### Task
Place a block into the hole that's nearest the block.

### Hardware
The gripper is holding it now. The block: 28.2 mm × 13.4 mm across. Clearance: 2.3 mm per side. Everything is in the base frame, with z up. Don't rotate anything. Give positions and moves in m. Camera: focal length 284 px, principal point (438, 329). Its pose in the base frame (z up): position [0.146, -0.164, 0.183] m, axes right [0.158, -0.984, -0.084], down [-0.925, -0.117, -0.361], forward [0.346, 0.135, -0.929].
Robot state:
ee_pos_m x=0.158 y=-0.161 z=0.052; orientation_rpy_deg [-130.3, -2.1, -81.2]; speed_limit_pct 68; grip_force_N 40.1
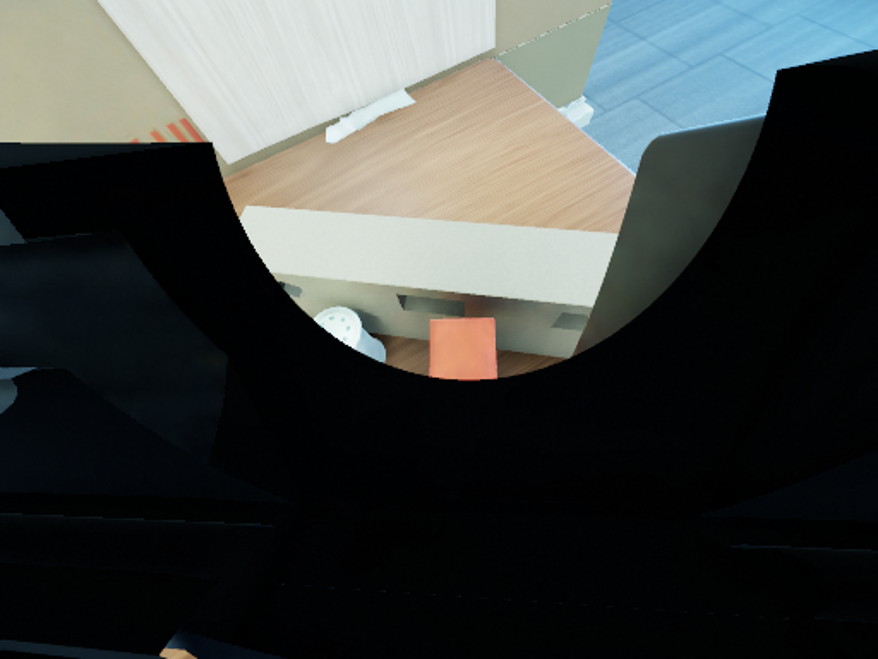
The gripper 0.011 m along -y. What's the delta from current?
x=0.000 y=-0.011 z=0.000
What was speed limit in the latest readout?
68%
